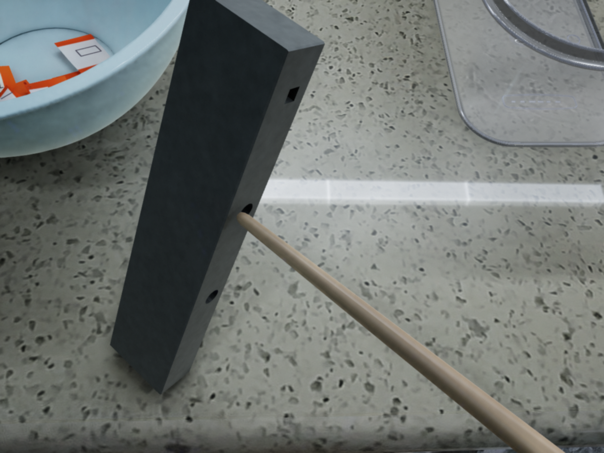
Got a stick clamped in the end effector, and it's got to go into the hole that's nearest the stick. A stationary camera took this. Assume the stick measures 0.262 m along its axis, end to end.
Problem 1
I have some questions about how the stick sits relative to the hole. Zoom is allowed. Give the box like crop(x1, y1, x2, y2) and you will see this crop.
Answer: crop(190, 160, 330, 300)
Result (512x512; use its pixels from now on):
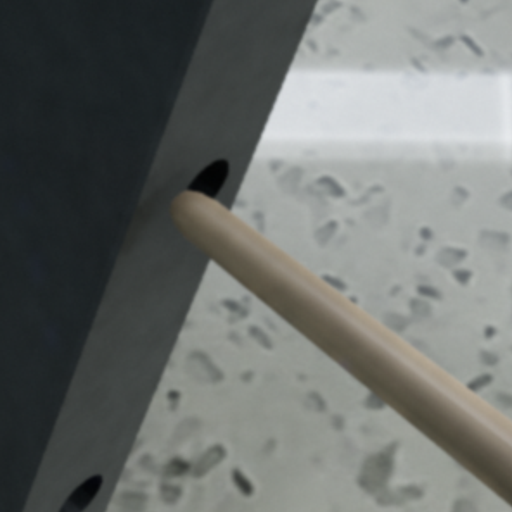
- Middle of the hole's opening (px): (203, 189)
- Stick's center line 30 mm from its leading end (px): (472, 432)
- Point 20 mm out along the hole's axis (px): (390, 341)
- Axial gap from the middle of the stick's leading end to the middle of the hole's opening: 0.20 cm
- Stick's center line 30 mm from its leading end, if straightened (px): (478, 447)
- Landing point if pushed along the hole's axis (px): (158, 185)
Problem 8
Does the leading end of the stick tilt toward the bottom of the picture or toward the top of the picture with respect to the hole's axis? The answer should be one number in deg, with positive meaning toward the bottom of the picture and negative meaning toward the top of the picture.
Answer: +1.2
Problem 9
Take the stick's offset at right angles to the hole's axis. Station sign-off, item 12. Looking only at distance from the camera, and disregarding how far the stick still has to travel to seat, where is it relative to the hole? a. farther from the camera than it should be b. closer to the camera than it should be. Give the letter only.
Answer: b
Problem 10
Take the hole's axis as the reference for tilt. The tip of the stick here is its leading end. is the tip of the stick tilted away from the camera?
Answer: yes
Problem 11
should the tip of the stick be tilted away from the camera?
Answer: no
